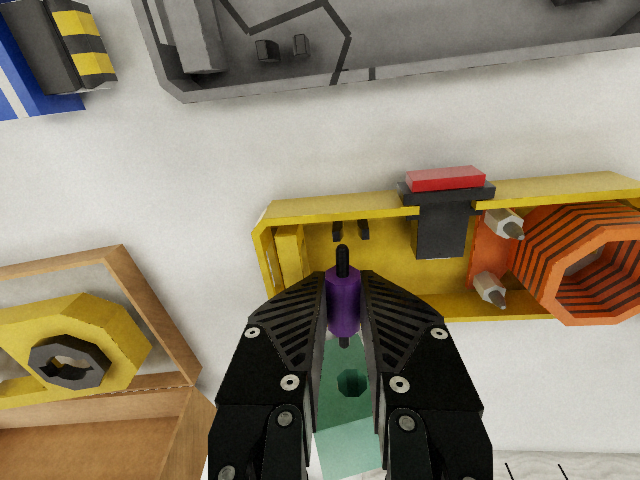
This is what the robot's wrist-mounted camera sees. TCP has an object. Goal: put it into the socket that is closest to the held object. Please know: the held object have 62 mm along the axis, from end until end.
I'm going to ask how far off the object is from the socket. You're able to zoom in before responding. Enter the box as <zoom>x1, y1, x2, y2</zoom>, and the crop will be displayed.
<zoom>260, 240, 460, 440</zoom>
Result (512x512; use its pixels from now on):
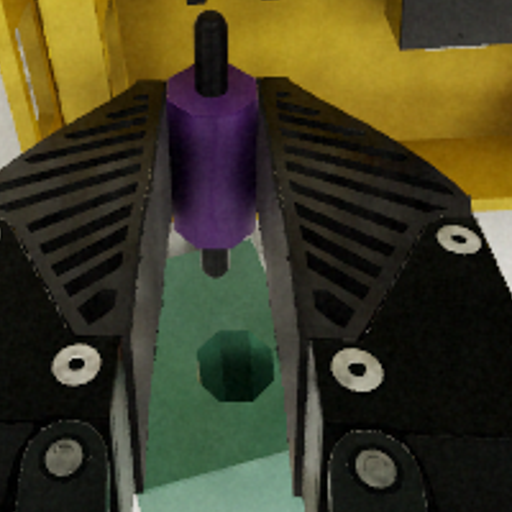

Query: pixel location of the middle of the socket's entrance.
x=234, y=364

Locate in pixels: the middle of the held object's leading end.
x=215, y=271

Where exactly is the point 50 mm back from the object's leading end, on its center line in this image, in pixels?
x=211, y=73

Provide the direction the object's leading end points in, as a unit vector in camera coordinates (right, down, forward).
[0.05, 0.88, 0.48]

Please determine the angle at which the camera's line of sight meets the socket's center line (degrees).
34°

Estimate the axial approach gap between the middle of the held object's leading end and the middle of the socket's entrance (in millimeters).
32 mm

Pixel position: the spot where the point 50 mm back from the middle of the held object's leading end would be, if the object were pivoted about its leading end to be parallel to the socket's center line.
x=196, y=76

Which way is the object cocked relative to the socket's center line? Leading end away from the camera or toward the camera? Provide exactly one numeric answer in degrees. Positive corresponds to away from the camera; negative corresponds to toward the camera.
-1

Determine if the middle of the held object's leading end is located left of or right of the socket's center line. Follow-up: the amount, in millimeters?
left, 2 mm

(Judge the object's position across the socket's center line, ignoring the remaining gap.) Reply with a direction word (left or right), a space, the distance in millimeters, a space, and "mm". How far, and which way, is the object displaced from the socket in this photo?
left 2 mm

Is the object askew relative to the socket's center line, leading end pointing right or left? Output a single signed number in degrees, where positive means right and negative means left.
-3

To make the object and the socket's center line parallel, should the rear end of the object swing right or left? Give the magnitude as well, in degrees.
left, 3°

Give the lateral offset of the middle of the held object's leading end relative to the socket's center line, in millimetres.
2 mm
